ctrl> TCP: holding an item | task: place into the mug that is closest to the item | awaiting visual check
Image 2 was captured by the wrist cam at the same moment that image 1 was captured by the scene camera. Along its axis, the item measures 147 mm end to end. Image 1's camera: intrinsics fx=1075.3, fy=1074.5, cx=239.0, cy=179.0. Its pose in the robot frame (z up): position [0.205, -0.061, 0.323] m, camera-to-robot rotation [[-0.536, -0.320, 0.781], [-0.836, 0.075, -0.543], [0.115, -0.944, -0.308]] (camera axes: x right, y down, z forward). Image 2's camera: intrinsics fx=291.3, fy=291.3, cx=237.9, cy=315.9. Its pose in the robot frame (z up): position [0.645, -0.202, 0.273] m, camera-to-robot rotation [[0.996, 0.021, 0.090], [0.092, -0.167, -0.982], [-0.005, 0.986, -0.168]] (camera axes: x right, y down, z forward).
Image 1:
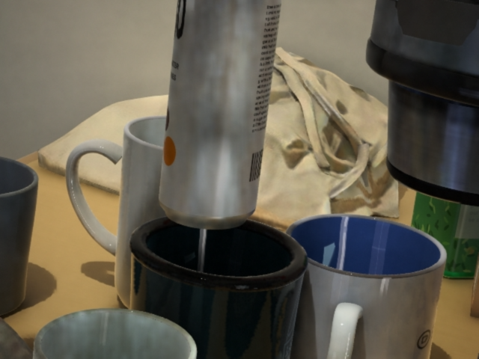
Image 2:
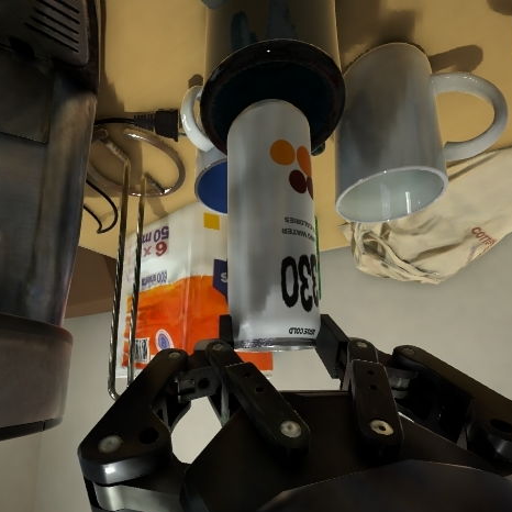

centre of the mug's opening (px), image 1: (218, 245)
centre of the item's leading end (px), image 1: (206, 216)
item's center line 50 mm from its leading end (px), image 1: (213, 130)
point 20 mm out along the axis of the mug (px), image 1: (222, 213)
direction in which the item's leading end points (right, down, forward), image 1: [-0.09, 0.95, 0.29]
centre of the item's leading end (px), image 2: (267, 128)
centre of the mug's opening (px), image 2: (270, 119)
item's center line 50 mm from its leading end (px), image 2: (270, 196)
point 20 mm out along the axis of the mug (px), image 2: (270, 143)
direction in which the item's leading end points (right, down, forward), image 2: [-0.03, -0.98, 0.18]
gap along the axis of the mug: 21.4 mm
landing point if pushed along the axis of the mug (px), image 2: (267, 101)
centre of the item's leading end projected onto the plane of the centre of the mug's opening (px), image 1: (202, 251)
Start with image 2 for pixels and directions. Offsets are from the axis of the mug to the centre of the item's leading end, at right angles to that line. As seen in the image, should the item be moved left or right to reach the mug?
Right
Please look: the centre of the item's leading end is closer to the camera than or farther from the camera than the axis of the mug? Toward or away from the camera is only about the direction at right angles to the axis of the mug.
closer
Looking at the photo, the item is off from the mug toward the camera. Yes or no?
Yes
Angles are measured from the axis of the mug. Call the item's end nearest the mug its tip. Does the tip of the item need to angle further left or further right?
Further right
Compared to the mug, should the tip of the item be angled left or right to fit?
Right.
